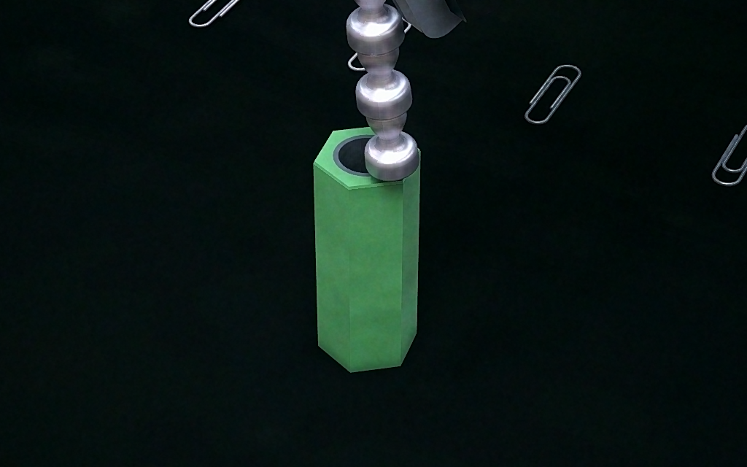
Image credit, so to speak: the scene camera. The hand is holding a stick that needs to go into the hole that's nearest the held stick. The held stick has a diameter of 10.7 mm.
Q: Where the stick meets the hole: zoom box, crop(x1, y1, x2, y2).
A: crop(250, 0, 540, 290)
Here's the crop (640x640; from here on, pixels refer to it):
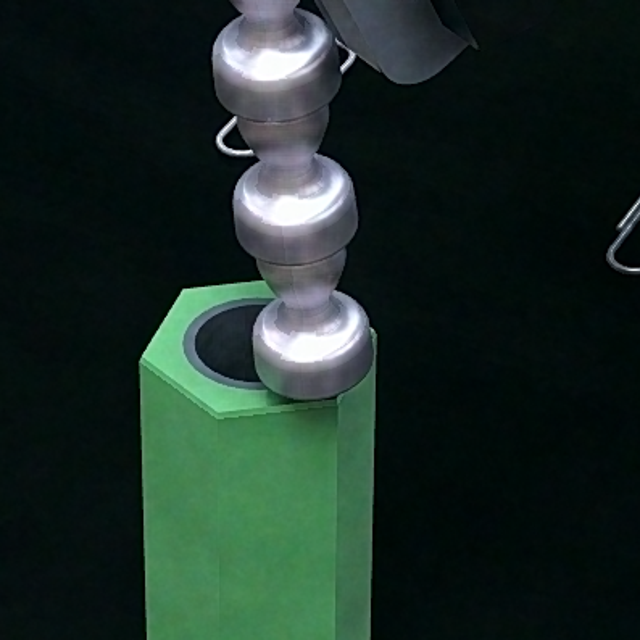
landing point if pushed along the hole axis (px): (314, 384)
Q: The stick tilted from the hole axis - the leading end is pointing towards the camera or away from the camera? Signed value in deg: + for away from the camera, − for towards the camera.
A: 4
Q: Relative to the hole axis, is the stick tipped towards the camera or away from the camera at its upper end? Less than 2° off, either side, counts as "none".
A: towards
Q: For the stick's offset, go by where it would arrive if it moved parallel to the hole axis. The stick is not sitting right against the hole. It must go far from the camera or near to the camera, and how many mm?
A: Far from the camera, by 6.1 mm.
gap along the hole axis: 2.5 mm
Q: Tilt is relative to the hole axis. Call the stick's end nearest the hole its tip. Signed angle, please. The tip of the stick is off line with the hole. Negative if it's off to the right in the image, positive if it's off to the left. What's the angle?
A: -6°
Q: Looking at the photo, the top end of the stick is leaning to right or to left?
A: left
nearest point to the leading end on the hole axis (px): (258, 320)
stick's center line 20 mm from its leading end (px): (292, 191)
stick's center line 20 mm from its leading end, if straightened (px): (316, 180)
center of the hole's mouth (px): (258, 343)
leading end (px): (314, 362)
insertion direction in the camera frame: [0.00, 0.77, 0.64]
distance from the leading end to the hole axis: 8.0 mm
